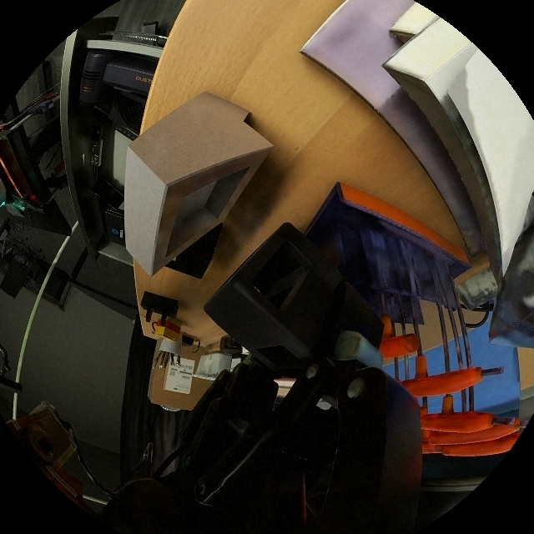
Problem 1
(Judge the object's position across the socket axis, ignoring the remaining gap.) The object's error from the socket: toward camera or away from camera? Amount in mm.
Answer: Toward camera, 3 mm.
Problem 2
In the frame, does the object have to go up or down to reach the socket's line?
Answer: It has to go up in the frame.
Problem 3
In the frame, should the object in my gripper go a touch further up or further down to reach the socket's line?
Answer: up
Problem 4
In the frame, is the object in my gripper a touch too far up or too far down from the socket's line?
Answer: down
